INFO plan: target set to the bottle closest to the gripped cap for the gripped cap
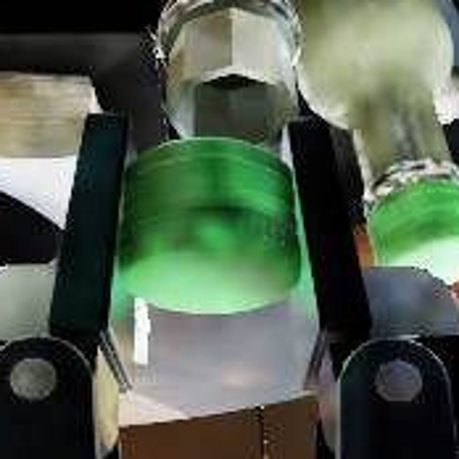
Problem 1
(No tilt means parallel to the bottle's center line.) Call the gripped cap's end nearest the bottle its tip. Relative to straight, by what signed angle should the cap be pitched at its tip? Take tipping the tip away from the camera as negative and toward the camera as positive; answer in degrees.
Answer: -5°
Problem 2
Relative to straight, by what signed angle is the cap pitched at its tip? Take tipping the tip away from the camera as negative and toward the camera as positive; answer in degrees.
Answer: +5°
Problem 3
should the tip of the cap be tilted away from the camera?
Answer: yes
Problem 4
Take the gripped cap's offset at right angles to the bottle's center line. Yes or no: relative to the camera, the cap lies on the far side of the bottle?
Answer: Yes
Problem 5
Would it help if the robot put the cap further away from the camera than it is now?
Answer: No
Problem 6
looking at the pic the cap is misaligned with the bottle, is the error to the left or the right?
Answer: to the left
